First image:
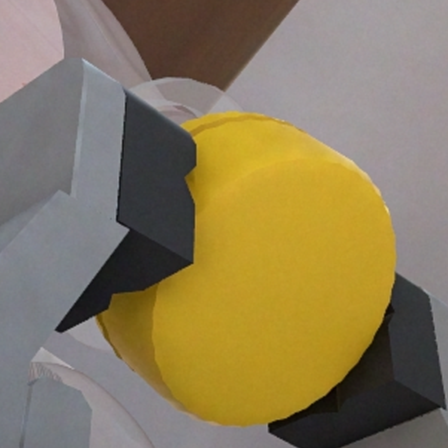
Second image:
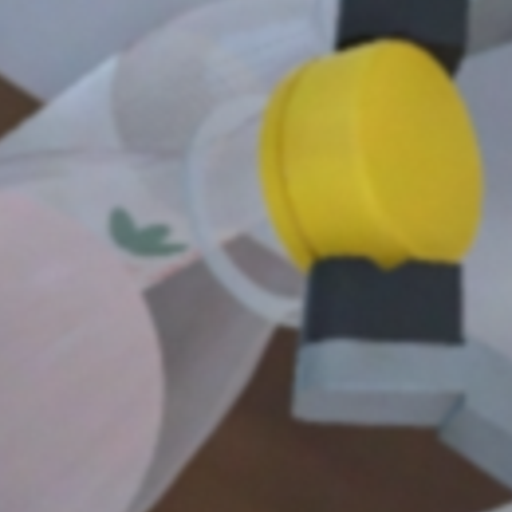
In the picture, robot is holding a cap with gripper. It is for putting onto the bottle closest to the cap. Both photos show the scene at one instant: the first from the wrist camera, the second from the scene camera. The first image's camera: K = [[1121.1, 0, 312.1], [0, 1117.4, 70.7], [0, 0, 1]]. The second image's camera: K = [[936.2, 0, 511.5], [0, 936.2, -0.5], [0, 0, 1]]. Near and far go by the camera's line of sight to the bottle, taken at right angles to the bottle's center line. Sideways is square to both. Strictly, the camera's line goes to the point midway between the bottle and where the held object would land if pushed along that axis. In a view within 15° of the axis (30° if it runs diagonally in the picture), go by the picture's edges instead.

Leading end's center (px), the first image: [215, 244]
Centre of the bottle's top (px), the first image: [166, 220]
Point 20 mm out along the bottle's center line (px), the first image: [287, 277]
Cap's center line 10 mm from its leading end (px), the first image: [261, 279]
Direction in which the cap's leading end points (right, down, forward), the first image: [-0.55, -0.24, 0.80]
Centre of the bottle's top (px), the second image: [291, 201]
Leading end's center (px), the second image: [337, 175]
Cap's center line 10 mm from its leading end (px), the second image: [400, 158]
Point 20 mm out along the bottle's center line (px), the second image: [400, 138]
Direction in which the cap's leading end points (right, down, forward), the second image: [-0.88, 0.29, 0.38]
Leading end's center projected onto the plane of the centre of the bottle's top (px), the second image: [291, 201]
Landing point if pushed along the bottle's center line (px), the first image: [165, 220]

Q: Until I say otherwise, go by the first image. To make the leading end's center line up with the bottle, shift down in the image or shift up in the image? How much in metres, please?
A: 0.0000 m

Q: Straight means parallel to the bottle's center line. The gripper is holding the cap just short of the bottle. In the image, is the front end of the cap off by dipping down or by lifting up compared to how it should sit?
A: up

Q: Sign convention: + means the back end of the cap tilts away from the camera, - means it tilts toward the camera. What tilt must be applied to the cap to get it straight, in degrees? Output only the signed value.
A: +10

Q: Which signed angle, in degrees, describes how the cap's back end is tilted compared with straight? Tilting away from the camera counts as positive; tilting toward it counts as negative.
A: -10°
